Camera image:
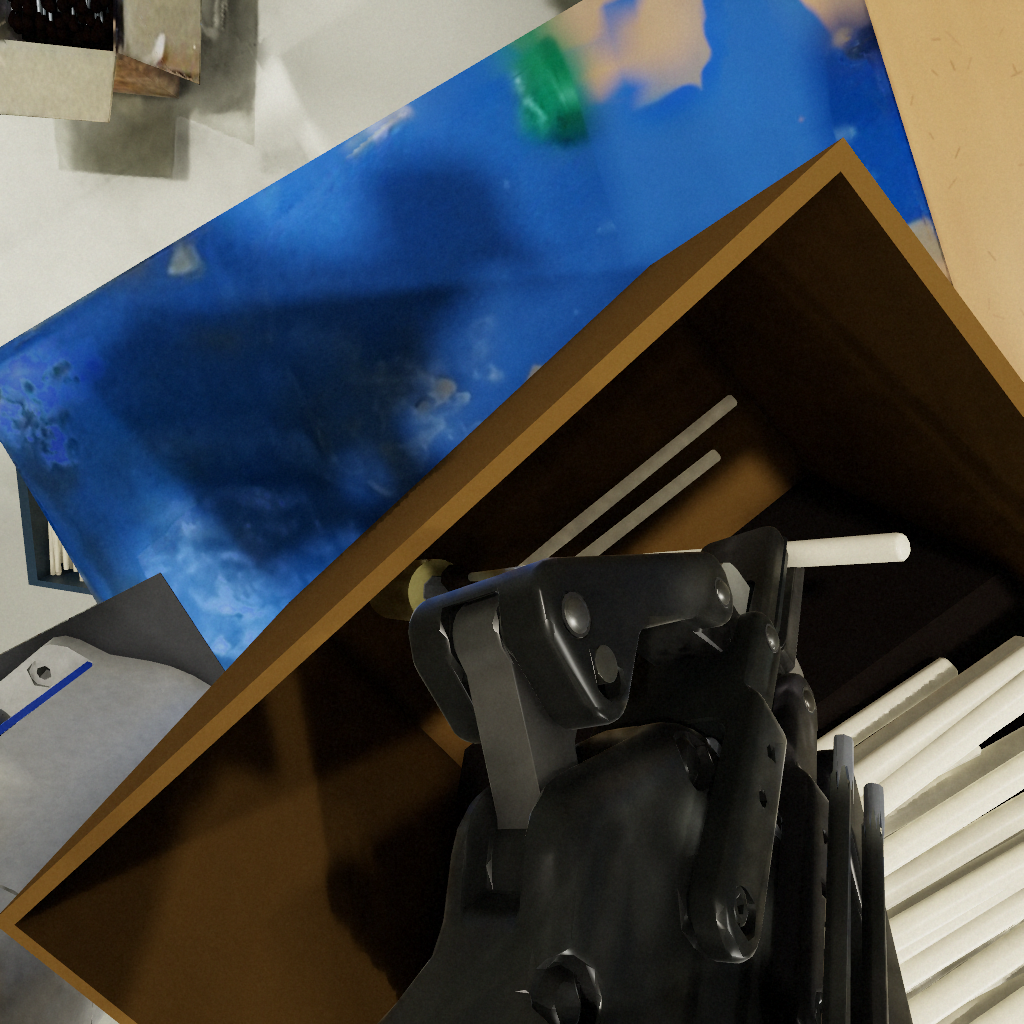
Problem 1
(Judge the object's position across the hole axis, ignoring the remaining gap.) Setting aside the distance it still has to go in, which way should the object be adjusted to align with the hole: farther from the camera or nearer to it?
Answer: Nearer

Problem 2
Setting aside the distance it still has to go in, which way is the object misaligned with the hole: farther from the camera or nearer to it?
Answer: Farther

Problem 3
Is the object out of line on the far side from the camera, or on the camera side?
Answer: On the far side from the camera, 4 mm.

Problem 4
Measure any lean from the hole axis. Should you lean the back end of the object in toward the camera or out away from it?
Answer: toward

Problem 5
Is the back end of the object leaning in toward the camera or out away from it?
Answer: away

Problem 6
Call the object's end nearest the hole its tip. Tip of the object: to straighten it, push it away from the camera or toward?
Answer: Away

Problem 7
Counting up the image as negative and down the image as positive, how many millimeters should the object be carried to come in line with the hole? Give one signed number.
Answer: +6 mm

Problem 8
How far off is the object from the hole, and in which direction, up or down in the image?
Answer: 6 mm up

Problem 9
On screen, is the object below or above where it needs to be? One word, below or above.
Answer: above

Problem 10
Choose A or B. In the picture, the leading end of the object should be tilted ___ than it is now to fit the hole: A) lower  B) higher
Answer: B

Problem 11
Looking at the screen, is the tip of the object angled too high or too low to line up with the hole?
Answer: Too low

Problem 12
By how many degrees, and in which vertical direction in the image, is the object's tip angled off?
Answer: 2° down
